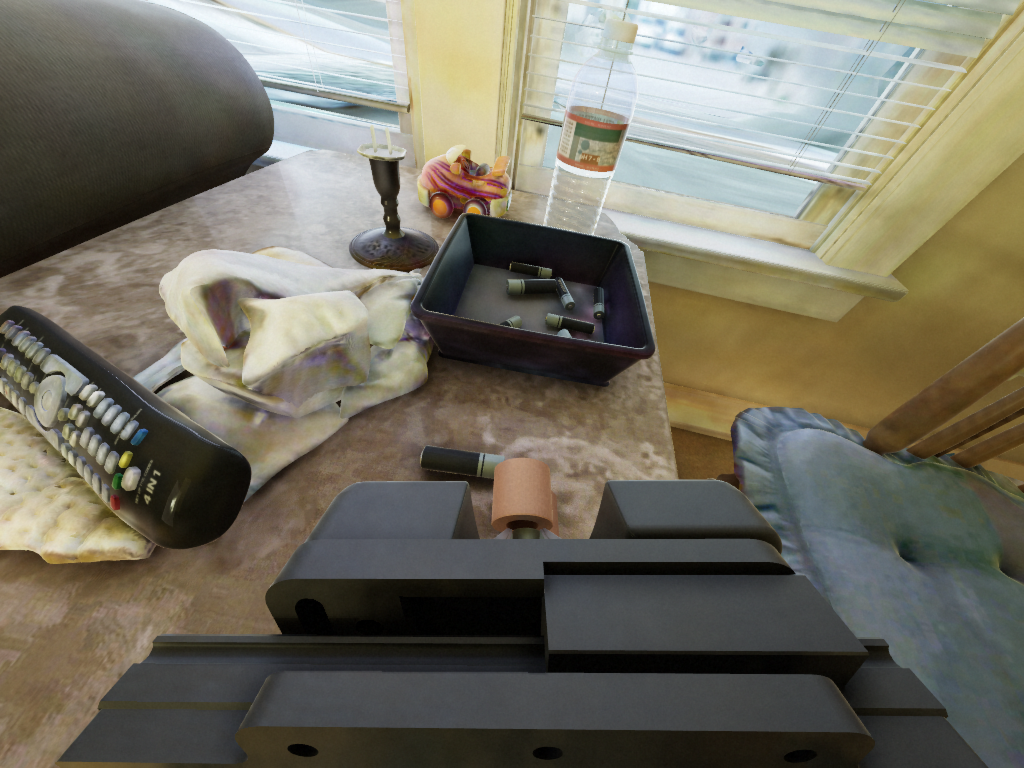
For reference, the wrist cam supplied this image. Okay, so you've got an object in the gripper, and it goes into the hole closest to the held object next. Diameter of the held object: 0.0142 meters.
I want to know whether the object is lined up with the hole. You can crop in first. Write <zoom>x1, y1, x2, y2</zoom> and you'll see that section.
<zoom>480, 480, 580, 580</zoom>
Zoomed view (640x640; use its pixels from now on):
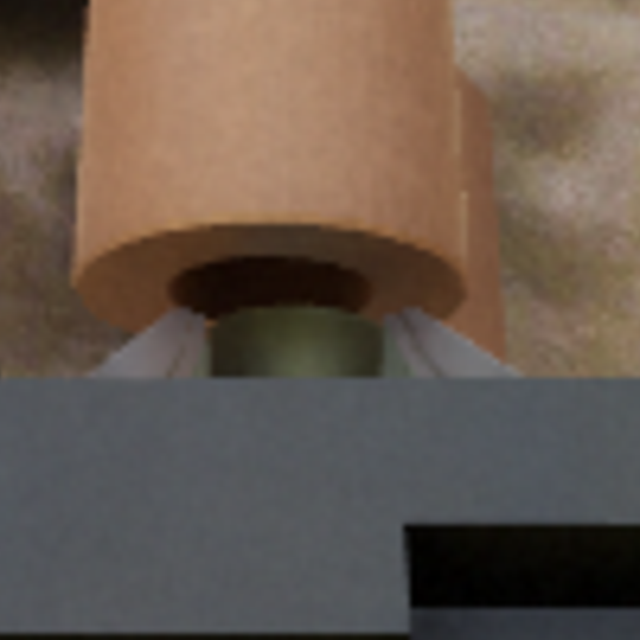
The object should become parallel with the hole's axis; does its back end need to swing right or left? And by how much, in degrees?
0°
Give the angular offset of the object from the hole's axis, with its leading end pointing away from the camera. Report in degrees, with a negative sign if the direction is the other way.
-1
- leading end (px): (295, 318)
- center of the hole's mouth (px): (270, 292)
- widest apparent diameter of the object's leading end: 187 px
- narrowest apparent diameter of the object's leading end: 59 px
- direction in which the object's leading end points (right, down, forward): [0.02, -0.76, 0.65]
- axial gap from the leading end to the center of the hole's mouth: 0.12 cm
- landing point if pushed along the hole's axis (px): (295, 301)
